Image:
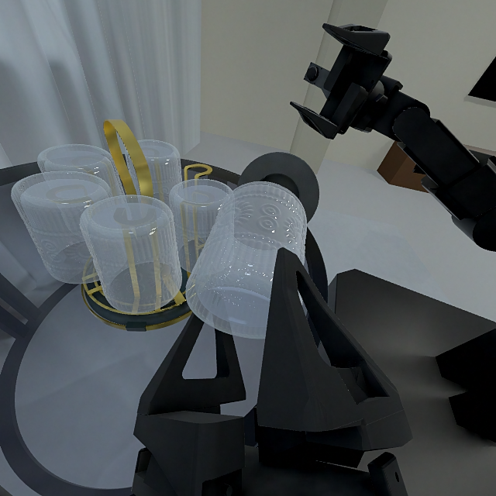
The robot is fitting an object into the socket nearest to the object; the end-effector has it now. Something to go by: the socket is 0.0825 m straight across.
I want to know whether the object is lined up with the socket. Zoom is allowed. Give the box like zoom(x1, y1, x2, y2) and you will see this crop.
zoom(120, 100, 410, 390)
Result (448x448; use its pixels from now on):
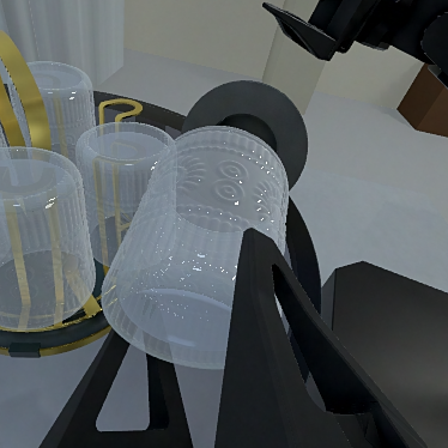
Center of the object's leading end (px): x=219, y=187
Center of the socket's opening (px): x=240, y=151
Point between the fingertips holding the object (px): x=192, y=268
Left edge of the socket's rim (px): x=205, y=149
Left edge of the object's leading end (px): x=158, y=184
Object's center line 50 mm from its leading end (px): x=205, y=246
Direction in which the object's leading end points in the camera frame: [0.19, -0.68, 0.71]

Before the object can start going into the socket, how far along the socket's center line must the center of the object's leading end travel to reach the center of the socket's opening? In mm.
Hard to tell when looking along the axis: about 168 to 207 mm. A look from the side would settle it.
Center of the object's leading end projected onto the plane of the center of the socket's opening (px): x=250, y=141
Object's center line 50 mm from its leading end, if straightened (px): x=200, y=217

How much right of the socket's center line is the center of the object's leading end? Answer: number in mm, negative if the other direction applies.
11

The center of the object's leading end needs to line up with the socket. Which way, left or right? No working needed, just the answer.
Left

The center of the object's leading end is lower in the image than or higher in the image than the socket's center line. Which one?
Higher

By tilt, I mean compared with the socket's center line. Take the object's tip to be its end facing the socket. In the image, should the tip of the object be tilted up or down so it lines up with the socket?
down
